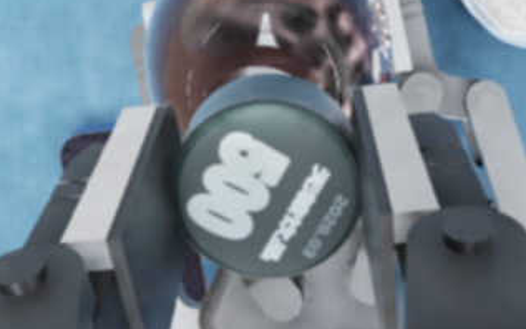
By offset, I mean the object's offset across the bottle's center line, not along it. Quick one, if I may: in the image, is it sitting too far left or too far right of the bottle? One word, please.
right
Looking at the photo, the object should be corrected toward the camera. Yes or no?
No
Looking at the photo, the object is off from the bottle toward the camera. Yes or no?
Yes
